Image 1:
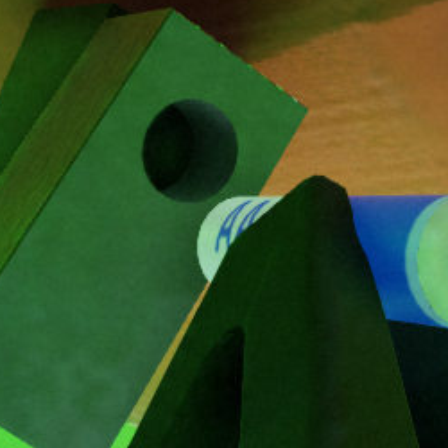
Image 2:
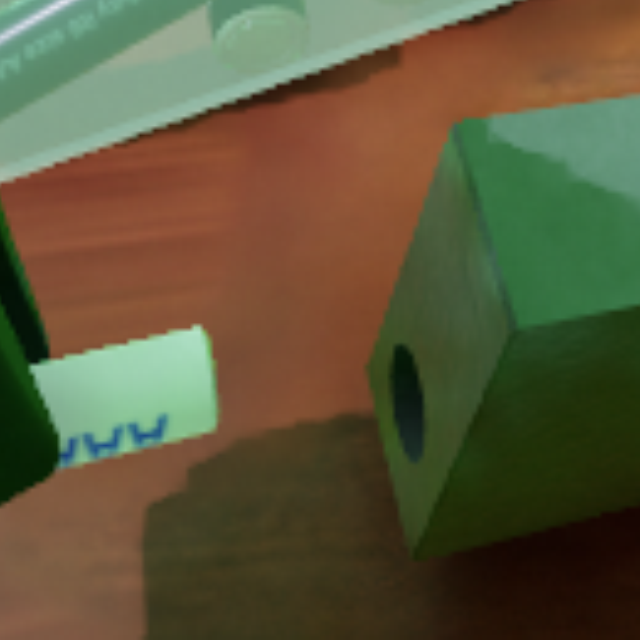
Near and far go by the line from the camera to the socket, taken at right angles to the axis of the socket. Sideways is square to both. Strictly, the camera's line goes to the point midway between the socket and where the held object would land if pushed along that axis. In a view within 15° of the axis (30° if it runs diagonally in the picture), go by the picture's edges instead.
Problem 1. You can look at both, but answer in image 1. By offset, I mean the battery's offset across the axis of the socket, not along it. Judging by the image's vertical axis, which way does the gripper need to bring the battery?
Up
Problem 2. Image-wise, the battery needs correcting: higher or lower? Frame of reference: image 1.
Higher
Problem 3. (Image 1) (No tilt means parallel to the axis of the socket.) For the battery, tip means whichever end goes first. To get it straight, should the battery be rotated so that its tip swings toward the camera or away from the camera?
Away from the camera
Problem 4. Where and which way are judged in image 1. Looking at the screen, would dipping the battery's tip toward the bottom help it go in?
No
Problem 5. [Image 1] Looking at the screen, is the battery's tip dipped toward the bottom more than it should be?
Yes
